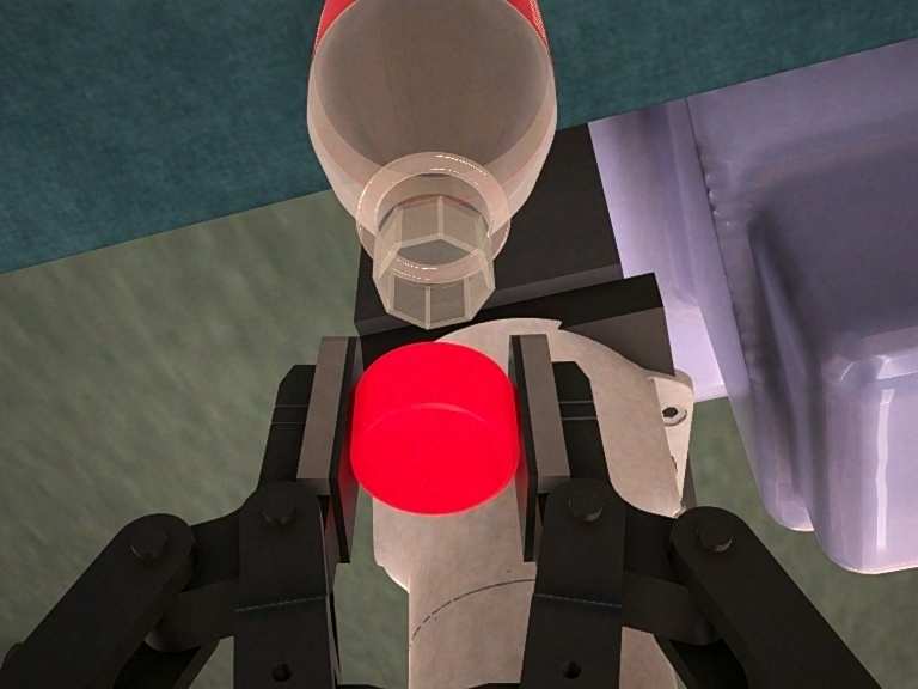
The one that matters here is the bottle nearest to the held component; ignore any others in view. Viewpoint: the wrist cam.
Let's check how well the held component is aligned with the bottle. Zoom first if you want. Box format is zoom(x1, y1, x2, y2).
zoom(260, 150, 690, 580)
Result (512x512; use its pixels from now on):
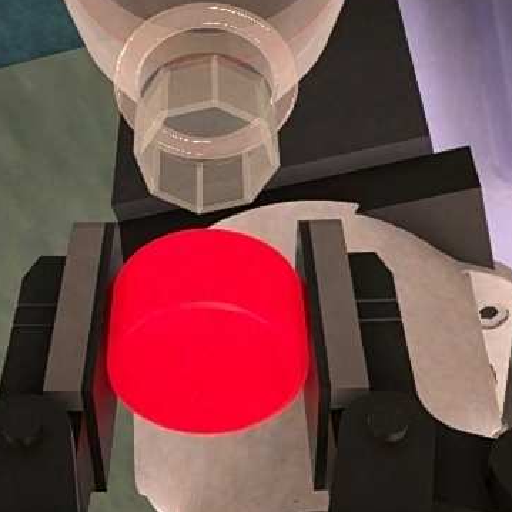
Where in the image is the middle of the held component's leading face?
(207, 294)
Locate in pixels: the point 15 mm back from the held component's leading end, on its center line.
(208, 366)
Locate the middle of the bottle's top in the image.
(206, 158)
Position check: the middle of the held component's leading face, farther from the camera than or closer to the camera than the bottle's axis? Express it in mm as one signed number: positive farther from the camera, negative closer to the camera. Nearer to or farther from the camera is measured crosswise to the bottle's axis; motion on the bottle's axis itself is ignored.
+9.3
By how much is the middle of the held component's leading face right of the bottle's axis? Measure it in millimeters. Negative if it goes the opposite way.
+0.2
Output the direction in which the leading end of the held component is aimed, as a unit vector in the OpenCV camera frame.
[-0.02, -0.66, 0.75]
